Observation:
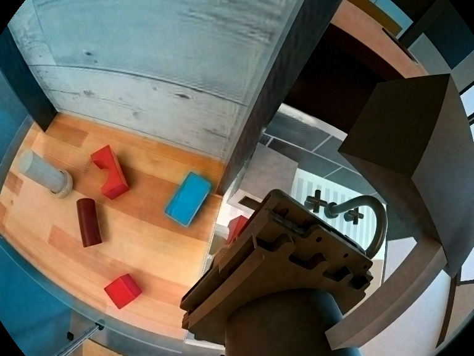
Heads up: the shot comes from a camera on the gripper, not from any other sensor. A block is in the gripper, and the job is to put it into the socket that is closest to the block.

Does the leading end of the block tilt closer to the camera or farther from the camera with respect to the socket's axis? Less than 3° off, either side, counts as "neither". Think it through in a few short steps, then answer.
If it were straight, the block would be seen about 78° from end-on
It's seen about 69° from end-on
Its rear end leans 78 - 69 = 9° closer to the camera, so its leading end points farther from the camera
So: farther

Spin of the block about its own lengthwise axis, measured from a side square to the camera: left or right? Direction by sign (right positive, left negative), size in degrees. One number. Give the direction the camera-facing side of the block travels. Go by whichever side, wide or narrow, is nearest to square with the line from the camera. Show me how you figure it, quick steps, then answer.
Across its leading end, its midline runs from [235, 217] to [257, 230]
Square to the camera, that would run from [234, 218] to [259, 228]
So it's rolled about 22° right
So: 22

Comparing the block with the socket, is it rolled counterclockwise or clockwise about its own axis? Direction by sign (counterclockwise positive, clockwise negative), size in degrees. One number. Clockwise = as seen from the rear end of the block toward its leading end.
-9
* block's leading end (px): [246, 223]
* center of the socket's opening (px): [255, 206]
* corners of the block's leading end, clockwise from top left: [229, 220], [241, 214], [265, 227], [251, 231]
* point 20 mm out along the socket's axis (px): [249, 222]
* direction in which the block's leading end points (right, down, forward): [0.36, -0.76, 0.54]
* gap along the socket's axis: 22.3 mm
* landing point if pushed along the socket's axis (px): [254, 205]
